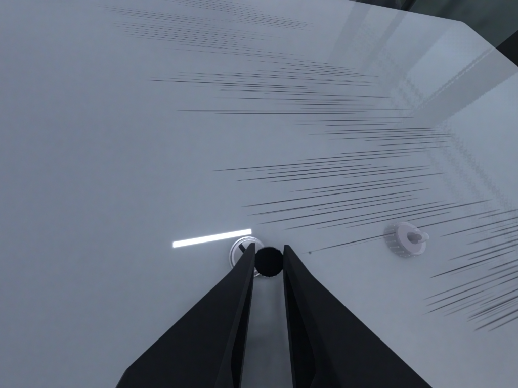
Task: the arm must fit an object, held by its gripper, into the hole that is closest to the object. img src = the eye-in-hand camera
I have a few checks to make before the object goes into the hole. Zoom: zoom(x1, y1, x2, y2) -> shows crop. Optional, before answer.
zoom(200, 200, 300, 300)
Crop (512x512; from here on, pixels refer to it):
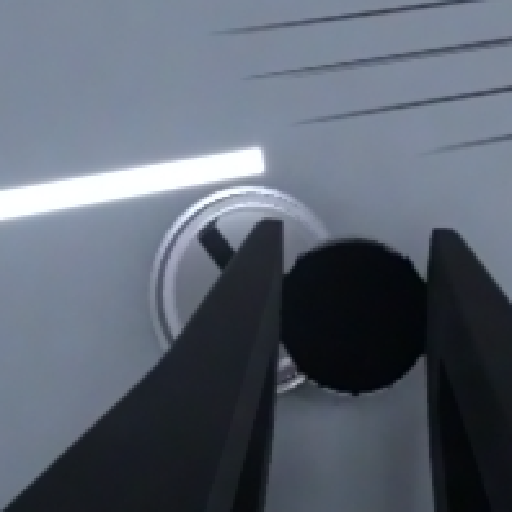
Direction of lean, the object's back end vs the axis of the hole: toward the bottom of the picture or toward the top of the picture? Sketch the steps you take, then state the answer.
Leading end at (353, 308)
10 mm back along its center line: (354, 340)
If it were straight, that would be at (372, 307)
The difference has a component of 33.9 px toward the bottom of the picture
At about 9.17 px/mm, that's 33.9 / 9.17 = 3.7 mm
Its back end leans asin(3.7 / 10) = 22° that way, so its leading end points toward the top of the picture
Answer: down
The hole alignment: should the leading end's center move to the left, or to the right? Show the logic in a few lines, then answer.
Leading end at (353, 308), hole at (254, 286)
Gap along the axis ≈ 11.8 mm
Pushed straight in, it lands at (334, 309)
Its miss has a component of 80.9 px to the right
Scale that way ≈ 6.9 px/mm
Offset = 80.9 / 6.9 = 11.7 mm
Answer: left
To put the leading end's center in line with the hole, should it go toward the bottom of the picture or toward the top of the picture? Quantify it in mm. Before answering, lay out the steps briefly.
Leading end at (353, 308), hole at (254, 286)
Gap along the axis ≈ 11.8 mm
Pushed straight in, it lands at (334, 309)
Its miss has a component of 22.7 px toward the bottom of the picture
Scale that way ≈ 7.53 px/mm
Offset = 22.7 / 7.53 = 3.0 mm
Answer: 3.0 mm up
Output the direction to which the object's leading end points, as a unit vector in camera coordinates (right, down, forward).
[0.04, 0.03, 1.00]
